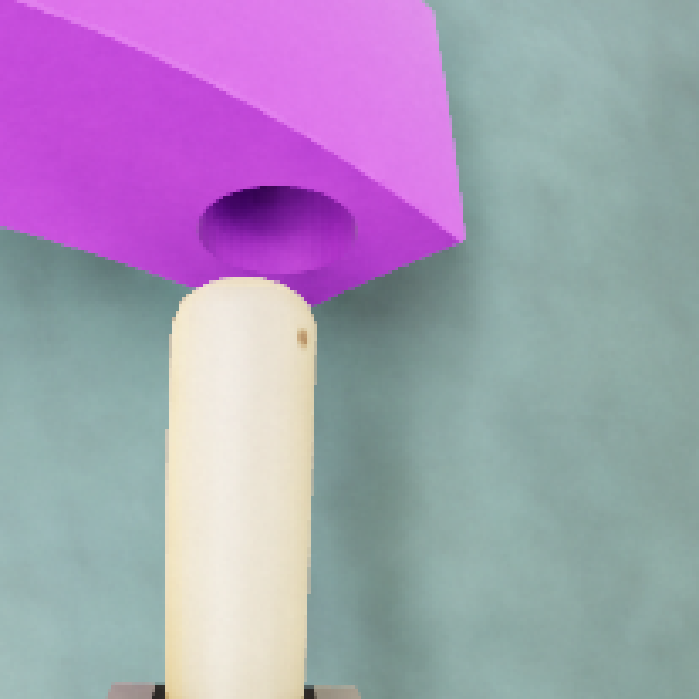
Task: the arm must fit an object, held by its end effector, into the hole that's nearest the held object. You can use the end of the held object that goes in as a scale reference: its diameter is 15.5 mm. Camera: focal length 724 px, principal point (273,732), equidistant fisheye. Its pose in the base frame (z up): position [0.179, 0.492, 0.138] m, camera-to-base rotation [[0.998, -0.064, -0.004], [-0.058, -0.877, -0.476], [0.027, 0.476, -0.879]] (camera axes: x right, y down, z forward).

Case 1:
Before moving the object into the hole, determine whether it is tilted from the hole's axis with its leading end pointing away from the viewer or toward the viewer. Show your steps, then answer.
If it were straight, the object would be seen about 58° from end-on
It's seen about 70° from end-on
Its back end leans 70 - 58 = 12° away from the viewer, so its leading end points toward the viewer
So: Toward

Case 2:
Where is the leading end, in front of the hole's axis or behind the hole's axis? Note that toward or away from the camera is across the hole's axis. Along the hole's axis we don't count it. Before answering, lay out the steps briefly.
Leading end at (245,284), hole at (277,233)
Gap along the axis ≈ 15.0 mm
Pushed straight in, it lands at (249,185)
Its miss has a component of 47.1 px toward the viewer
Scale that way ≈ 4.6 px/mm
Offset = 47.1 / 4.6 = 10.2 mm
So: In front

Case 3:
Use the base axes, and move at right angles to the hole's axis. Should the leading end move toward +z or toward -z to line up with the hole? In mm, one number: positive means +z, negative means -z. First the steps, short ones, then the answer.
Move to the right ≈ 3.6 mm, along [1.00, -0.09, 0.01]
Move away from the viewer ≈ 10.3 mm, along [-0.03, -0.42, -0.91]
z: 3.6 × 0.01 + 10.3 × -0.91 = -9.3 mm
So: -9.3

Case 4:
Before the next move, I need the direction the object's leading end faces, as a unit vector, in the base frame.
[0.09, 0.97, -0.22]

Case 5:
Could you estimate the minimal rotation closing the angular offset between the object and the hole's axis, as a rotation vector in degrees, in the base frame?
[-12, 1, 0]

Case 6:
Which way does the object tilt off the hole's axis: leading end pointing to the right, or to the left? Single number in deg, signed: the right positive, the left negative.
0
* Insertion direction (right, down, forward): [0.02, -1.00, -0.06]
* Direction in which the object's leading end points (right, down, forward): [0.03, -0.96, -0.27]
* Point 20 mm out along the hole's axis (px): (274,363)
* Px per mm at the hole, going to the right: 7.8
